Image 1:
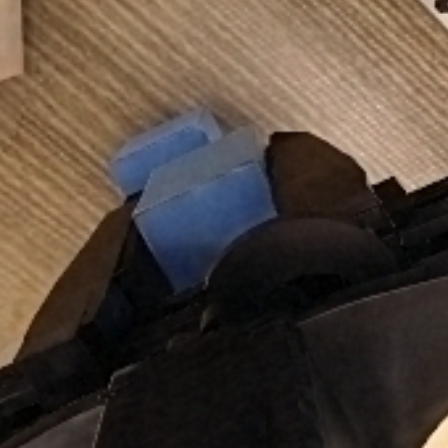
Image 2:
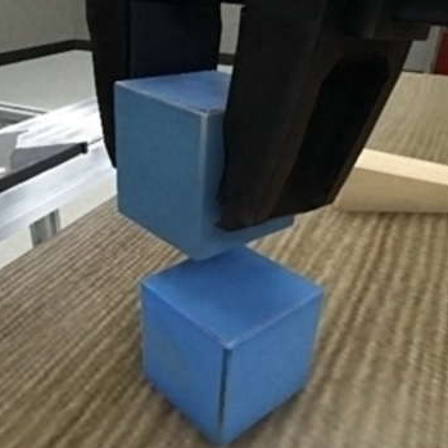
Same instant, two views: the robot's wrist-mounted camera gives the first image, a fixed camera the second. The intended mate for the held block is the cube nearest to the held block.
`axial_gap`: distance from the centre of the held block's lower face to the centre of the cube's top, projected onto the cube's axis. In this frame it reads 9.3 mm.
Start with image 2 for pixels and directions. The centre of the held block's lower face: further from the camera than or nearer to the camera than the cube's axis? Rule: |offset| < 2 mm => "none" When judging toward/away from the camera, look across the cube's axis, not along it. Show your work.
Image 2: leading end at (204, 219), cube at (230, 283)
Image 1: leading end at (226, 194), cube at (178, 190)
Let g be the gap along the axis, d the offset away from image 2's camera, and s the offset to the right in image 2
s ≈ -6.7 mm
In image 2 it looks 14.4 mm out along the axis: 0.83 g + 0.56 d + 0.02 s = 14.4
In image 1 it looks 12.2 mm across the axis (right is positive): 1.0 d + 0.01 s = 12.2
Solving: g = 9.2 mm, d = 12.3 mm
Answer: further
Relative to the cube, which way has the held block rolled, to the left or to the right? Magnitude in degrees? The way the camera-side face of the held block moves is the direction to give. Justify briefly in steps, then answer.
Across its leading end, its midline runs from (153, 236) to (248, 204)
Matched to the cube, that would run from (154, 236) to (247, 203)
So it's rolled about 0°
Answer: 0°
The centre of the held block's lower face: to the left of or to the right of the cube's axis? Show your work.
Leading end at (204, 219), cube at (230, 283)
Gap along the axis ≈ 9.3 mm
Pushed straight on, it lands at (202, 253)
Its miss has a component of 29.2 px to the left
Scale that way ≈ 4.34 px/mm
Offset = 29.2 / 4.34 = 6.7 mm
Answer: left
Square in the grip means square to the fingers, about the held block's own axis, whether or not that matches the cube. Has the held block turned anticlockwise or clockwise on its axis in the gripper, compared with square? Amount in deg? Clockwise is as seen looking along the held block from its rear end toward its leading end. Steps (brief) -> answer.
Across its leading end, its midline runs from (153, 236) to (248, 204)
Square in the fingers, that would run from (153, 236) to (248, 204)
So it's rolled about 0°
Answer: 0°
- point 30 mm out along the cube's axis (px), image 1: (162, 235)
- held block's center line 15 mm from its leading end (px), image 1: (225, 217)
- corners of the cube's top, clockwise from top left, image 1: (104, 165), (200, 120), (249, 215), (158, 256)
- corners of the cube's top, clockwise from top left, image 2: (134, 278), (232, 237), (328, 288), (228, 348)
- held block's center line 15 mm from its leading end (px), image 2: (208, 156)
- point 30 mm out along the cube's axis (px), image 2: (240, 151)
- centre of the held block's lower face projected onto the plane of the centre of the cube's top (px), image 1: (227, 183)
